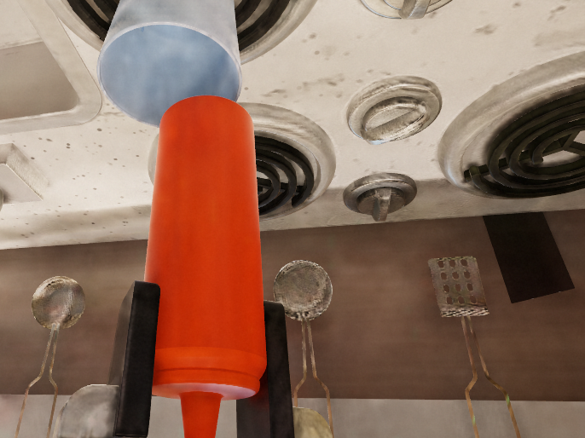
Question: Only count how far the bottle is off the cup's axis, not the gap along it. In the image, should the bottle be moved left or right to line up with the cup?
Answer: Left
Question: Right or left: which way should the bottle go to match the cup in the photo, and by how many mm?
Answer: Left, 14.0 mm
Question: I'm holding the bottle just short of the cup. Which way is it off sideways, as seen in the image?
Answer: Right.
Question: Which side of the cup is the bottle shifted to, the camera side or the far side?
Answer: The far side, 14.7 mm.
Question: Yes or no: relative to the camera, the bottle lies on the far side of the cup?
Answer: Yes
